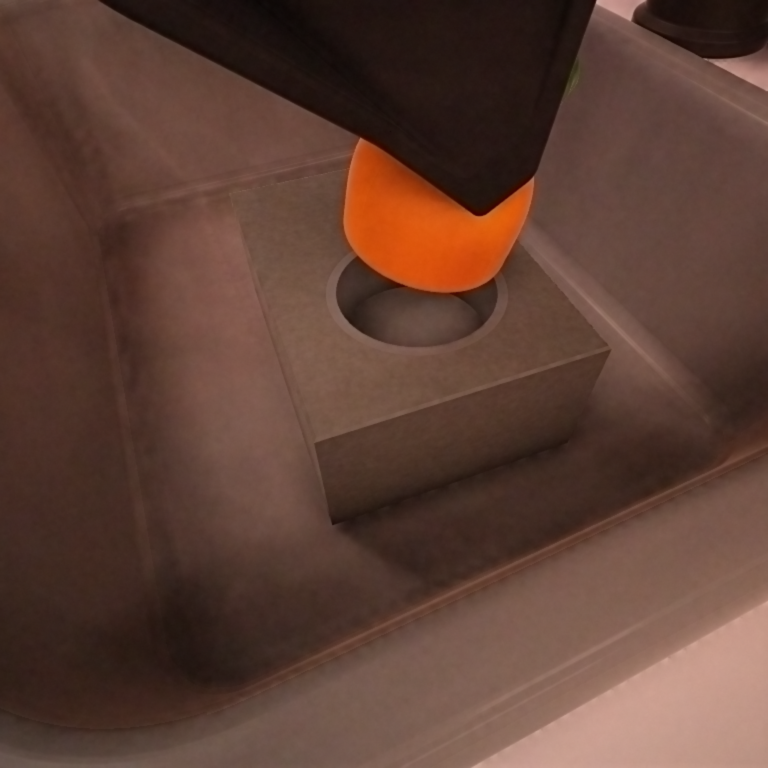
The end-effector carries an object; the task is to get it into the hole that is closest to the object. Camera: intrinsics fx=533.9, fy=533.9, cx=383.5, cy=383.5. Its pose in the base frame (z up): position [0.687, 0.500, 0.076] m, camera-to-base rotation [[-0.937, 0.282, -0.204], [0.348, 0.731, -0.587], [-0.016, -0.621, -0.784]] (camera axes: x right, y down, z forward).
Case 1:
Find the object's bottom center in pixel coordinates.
(425, 232)

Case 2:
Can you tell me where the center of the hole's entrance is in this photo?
(416, 287)

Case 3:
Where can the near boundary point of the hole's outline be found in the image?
(412, 347)

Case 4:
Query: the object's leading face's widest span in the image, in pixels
166 px

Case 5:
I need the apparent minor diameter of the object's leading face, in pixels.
108 px

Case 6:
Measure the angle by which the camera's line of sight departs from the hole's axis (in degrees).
49 deg

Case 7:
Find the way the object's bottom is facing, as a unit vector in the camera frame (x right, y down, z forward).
[-0.17, 0.55, 0.82]

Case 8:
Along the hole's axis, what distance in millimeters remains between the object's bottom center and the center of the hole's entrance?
12.6 mm

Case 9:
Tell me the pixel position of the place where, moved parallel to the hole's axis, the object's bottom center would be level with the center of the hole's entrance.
(423, 276)

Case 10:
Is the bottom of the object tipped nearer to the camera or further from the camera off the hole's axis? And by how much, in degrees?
Further, 4 deg

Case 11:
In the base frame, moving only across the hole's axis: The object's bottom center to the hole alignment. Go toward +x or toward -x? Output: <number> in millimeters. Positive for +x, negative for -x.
3.2

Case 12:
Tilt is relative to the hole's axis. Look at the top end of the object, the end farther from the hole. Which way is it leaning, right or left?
Right

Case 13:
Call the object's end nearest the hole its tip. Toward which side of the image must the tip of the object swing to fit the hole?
Right

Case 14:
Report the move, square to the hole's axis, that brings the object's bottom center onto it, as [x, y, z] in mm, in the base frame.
[3.2, 3.0, 0.0]

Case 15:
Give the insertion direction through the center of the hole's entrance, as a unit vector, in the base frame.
[0.00, 0.00, -1.00]

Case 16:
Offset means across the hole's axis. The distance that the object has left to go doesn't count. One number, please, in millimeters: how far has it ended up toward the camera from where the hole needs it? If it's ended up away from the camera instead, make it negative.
-4.1 mm

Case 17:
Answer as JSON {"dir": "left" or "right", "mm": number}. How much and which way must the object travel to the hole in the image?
{"dir": "left", "mm": 1.6}

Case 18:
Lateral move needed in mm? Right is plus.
-1.6 mm

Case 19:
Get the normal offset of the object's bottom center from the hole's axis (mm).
4.4 mm
